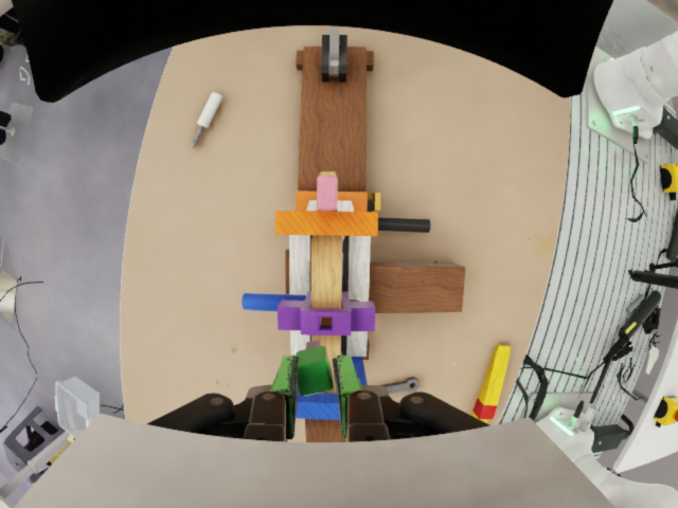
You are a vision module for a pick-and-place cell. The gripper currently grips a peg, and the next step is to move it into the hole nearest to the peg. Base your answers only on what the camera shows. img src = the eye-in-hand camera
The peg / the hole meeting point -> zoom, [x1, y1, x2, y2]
[240, 280, 350, 390]
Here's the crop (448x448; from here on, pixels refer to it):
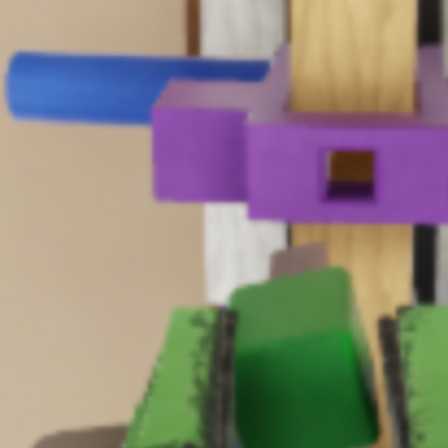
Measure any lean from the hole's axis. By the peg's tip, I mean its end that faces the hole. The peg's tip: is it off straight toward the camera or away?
Away, by 4°.
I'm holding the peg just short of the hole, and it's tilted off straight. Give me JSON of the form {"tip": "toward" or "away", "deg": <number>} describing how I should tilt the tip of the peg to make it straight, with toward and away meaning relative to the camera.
{"tip": "toward", "deg": 4}
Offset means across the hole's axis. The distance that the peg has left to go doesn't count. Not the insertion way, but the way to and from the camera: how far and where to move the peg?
3.8 mm closer to the camera
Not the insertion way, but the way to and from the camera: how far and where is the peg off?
3.8 mm too far from the camera
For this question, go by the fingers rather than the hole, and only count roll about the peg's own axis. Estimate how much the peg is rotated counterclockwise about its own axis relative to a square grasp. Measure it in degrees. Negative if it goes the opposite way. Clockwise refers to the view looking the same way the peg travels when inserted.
14
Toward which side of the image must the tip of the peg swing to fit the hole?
Right
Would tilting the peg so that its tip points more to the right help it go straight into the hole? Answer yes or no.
yes
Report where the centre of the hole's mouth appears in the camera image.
(349, 175)
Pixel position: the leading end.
(304, 260)
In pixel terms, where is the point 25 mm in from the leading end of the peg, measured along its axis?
(301, 320)
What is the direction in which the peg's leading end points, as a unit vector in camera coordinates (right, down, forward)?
[-0.06, -0.04, 1.00]
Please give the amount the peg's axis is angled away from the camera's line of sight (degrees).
19°
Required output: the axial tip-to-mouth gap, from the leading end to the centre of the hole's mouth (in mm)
32.4 mm
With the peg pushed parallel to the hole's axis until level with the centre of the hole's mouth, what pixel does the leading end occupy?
(317, 191)
